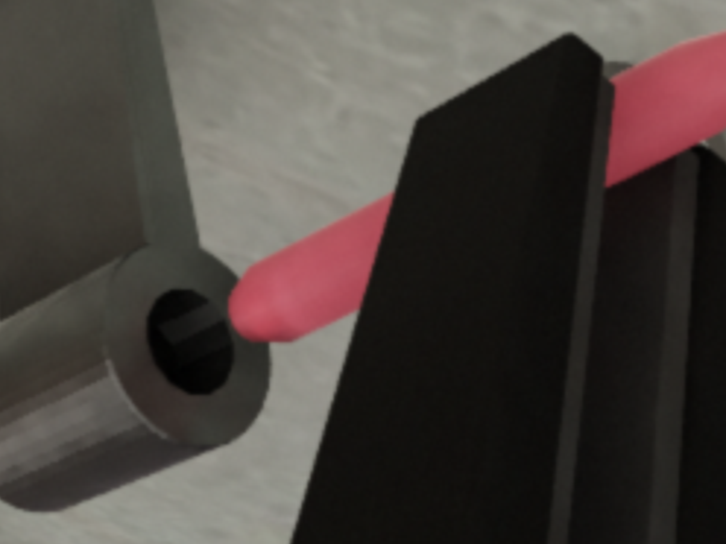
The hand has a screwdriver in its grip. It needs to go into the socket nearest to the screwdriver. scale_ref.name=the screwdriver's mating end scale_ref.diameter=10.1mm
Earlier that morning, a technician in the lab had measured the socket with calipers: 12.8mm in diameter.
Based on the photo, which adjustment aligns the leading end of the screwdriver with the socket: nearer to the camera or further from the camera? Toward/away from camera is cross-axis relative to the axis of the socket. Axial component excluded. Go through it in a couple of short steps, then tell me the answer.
Leading end at [250, 313], socket at [190, 341]
Gap along the axis ≈ 5.9 mm
Pushed straight in, it lands at [218, 328]
Its miss has a component of 30.1 px further from the camera
Scale that way ≈ 6.35 px/mm
Offset = 30.1 / 6.35 = 4.7 mm
=> Nearer
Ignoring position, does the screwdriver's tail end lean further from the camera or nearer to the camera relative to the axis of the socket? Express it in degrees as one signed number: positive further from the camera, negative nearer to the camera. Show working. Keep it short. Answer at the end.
Leading end at [250, 313]
50 mm back along its center line: [585, 153]
If it were straight, that would be at [583, 155]
The difference has a component of 2.3 px further from the camera
At about 5.65 px/mm, that's 2.3 / 5.65 = 0.4 mm
Its tail end leans asin(0.4 / 50) = 0° that way
=> 0
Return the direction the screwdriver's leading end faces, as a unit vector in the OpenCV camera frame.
[-0.68, 0.40, 0.62]
